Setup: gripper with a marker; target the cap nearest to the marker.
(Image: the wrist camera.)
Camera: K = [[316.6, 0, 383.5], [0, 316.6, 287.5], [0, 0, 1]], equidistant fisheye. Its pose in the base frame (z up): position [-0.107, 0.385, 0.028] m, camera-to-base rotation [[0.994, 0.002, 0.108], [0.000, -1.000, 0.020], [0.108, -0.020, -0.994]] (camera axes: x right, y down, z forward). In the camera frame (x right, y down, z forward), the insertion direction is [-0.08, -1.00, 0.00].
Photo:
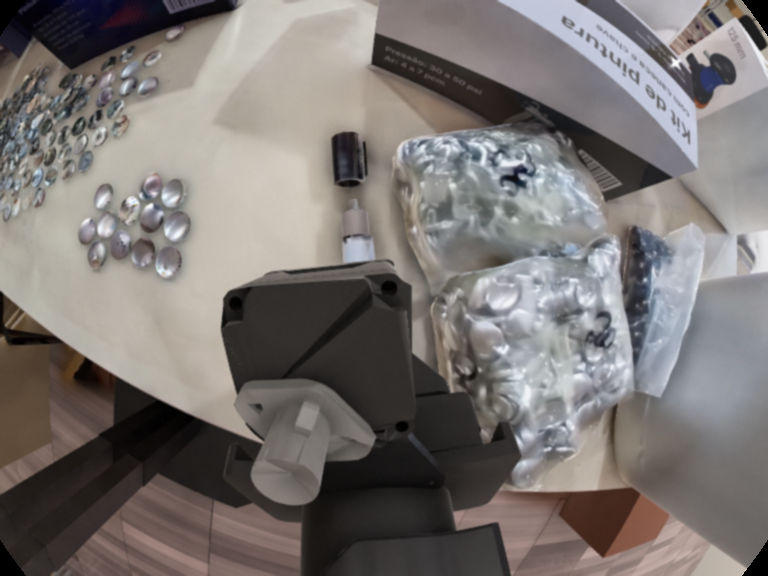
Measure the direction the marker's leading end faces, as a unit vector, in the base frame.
[-0.10, 1.00, 0.00]

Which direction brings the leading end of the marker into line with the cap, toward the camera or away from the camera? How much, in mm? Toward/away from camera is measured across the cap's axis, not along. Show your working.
Leading end at (353, 198), cap at (349, 183)
Gap along the axis ≈ 10.6 mm
Pushed straight in, it lands at (352, 182)
Its miss has a component of 1.1 px toward the camera
Scale that way ≈ 0.54 px/mm
Offset = 1.1 / 0.54 = 2.0 mm
=> away, 2.0 mm

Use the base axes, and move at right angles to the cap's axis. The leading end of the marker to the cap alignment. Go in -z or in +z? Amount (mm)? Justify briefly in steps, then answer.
Move right ≈ -1.7 mm, along [1.00, 0.08, 0.03]
Move away from the camera ≈ 2.0 mm, along [0.03, 0.01, -1.00]
z: -1.7 × 0.03 + 2.0 × -1.0 = -2.1 mm
=> -z, 2.1 mm

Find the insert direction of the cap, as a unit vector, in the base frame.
[-0.08, 1.00, 0.01]

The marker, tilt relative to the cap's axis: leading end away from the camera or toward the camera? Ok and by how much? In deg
away, 1°

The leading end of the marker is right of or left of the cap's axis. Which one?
right

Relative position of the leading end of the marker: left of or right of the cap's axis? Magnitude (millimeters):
right, 1.7 mm
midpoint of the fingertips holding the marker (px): (366, 331)
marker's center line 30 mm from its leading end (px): (357, 247)
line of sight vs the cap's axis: 71°
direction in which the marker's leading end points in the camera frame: [-0.10, -1.00, 0.01]
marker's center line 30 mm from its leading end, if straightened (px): (356, 247)
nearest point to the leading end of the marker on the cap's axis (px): (350, 199)
